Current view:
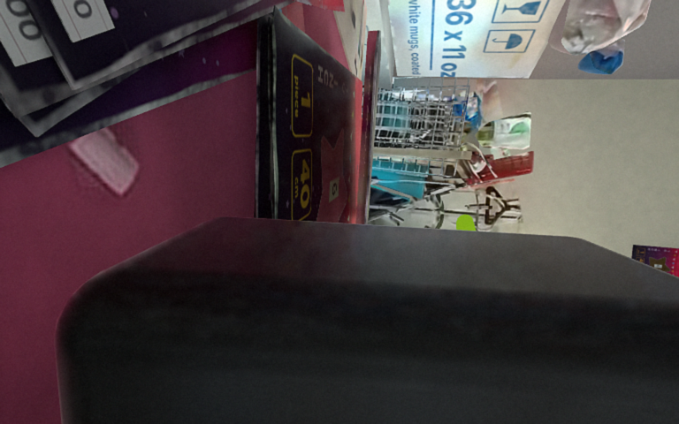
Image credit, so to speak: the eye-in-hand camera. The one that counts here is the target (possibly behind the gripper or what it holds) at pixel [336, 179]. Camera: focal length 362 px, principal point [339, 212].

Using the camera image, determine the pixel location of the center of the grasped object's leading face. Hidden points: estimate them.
[359, 174]
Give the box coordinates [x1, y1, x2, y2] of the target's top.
[281, 7, 363, 368]
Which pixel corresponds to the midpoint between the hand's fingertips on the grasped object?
[358, 281]
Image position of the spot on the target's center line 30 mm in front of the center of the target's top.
[374, 181]
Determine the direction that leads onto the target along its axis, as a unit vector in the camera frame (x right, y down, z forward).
[-0.98, -0.07, 0.20]
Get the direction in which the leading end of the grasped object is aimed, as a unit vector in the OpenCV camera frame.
[-1.00, -0.06, 0.04]
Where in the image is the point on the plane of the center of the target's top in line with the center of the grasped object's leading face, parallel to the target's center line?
[325, 172]
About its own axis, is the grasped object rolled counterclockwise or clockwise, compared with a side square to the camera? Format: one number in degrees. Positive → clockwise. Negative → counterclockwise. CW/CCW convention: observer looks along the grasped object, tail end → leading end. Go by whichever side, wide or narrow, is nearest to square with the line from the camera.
-21
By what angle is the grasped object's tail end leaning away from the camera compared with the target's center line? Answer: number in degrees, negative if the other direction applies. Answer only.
+10
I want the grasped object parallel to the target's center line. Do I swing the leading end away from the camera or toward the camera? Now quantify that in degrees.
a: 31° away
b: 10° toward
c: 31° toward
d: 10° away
d
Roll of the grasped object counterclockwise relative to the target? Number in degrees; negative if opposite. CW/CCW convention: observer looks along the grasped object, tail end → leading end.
+14
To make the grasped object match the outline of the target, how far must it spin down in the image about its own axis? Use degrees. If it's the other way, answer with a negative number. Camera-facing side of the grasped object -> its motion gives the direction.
-14
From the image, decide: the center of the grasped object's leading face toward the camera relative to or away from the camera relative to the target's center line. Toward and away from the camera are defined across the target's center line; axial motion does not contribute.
Toward
